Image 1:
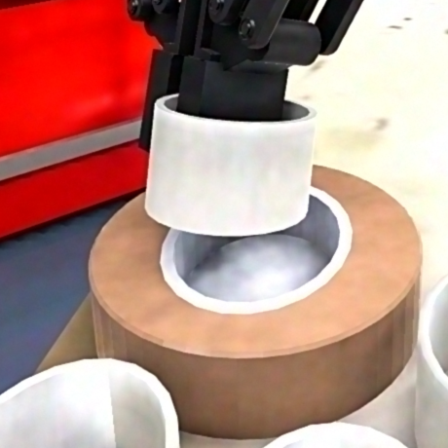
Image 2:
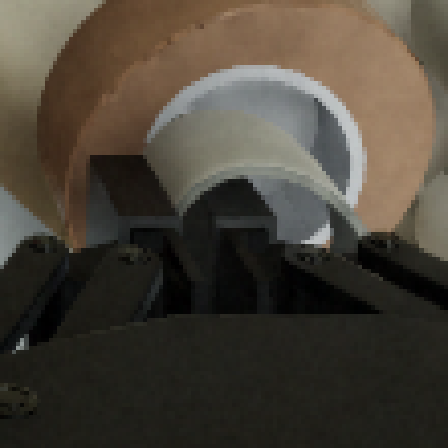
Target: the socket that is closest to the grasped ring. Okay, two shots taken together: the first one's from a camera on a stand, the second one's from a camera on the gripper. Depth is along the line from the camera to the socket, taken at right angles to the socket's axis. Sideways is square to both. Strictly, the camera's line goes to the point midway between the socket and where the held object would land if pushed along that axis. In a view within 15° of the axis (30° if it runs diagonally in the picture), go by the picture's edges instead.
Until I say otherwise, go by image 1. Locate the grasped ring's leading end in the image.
(228, 206)

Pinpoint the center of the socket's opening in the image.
(258, 237)

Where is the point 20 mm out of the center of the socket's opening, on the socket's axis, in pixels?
(255, 134)

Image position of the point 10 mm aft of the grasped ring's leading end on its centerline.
(234, 150)

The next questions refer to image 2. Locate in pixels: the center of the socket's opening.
(254, 170)

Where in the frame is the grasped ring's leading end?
(235, 214)

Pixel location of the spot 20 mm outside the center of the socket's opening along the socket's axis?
(319, 273)

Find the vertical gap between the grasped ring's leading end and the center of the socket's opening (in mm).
5.1

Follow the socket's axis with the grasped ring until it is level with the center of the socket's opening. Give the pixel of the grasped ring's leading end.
(220, 190)

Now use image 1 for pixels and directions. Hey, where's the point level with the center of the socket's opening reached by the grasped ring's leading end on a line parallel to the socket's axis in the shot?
(229, 231)

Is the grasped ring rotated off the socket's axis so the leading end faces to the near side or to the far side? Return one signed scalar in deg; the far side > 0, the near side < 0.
-15

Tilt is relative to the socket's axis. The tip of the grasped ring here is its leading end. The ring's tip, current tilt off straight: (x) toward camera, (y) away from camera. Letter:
x

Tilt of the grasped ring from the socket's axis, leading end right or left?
left

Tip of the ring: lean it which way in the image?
Right

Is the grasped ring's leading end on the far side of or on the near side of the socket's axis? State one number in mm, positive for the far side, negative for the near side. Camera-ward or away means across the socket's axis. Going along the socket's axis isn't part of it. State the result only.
2.5
